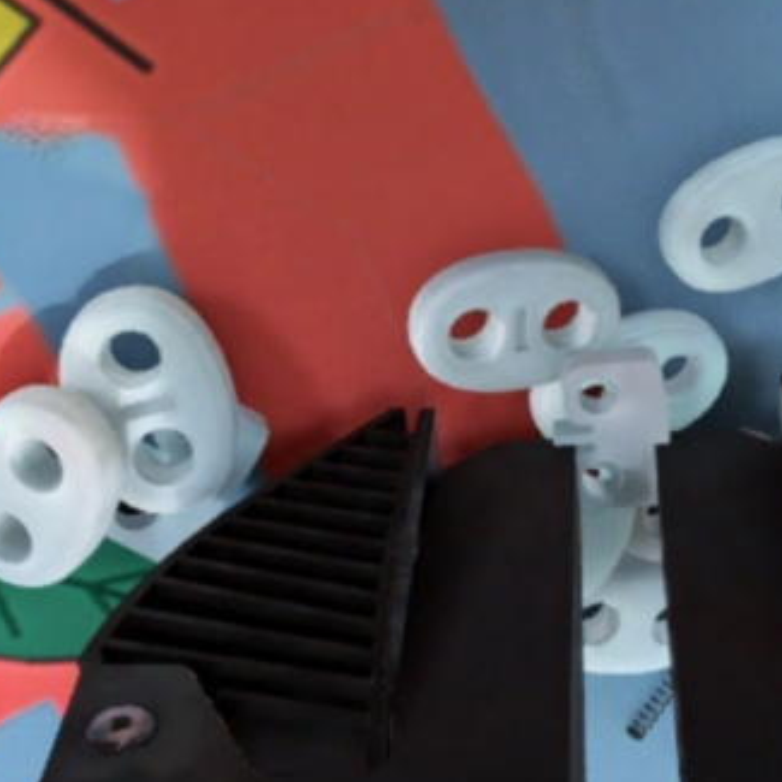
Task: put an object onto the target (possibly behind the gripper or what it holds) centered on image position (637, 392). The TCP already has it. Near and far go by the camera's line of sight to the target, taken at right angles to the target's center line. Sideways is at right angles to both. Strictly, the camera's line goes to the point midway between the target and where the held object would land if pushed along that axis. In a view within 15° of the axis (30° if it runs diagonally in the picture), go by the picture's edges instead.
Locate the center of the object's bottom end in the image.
(610, 421)
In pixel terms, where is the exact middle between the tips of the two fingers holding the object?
(617, 475)
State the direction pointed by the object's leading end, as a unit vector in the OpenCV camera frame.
[-0.07, -0.42, 0.91]
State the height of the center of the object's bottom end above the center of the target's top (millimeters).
4.5 mm
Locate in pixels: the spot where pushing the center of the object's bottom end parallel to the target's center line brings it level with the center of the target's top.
(596, 402)
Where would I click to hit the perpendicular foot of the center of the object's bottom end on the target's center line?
(652, 411)
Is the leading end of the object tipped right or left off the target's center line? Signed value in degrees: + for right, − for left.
16
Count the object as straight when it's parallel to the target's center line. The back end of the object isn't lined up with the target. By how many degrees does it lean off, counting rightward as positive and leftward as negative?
-16°
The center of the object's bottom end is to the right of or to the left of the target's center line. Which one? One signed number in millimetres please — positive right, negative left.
-4.2
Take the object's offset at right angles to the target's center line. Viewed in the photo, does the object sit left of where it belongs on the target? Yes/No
Yes
